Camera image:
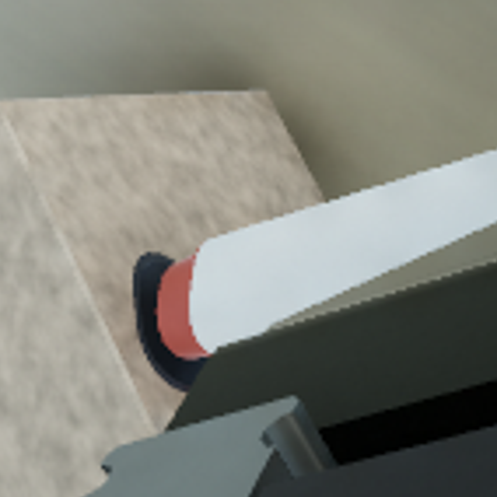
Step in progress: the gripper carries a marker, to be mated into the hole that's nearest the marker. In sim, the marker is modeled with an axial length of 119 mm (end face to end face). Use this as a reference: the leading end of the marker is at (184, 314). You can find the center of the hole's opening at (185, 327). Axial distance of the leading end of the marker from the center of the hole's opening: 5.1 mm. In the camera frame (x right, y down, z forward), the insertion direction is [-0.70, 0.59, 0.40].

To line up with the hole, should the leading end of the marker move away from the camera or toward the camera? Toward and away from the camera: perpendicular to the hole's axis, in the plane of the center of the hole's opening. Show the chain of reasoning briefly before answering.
Leading end at (184, 314), hole at (185, 327)
Gap along the axis ≈ 5.1 mm
Pushed straight in, it lands at (151, 338)
Its miss has a component of 34.2 px toward the camera
Scale that way ≈ 5.49 px/mm
Offset = 34.2 / 5.49 = 6.2 mm
Final answer: Away
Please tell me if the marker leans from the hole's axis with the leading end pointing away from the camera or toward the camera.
Away
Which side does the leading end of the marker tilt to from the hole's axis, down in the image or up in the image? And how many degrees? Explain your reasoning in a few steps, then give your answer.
Leading end at (184, 314)
30 mm back along its center line: (413, 249)
If it were straight, that would be at (392, 162)
The difference has a component of 81.5 px down in the image
At about 10.55 px/mm, that's 81.5 / 10.55 = 7.7 mm
Its tail end leans asin(7.7 / 30) = 15° that way, so its leading end points up in the image
Final answer: Up, 15 degrees
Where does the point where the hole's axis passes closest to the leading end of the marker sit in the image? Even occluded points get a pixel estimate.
(217, 303)
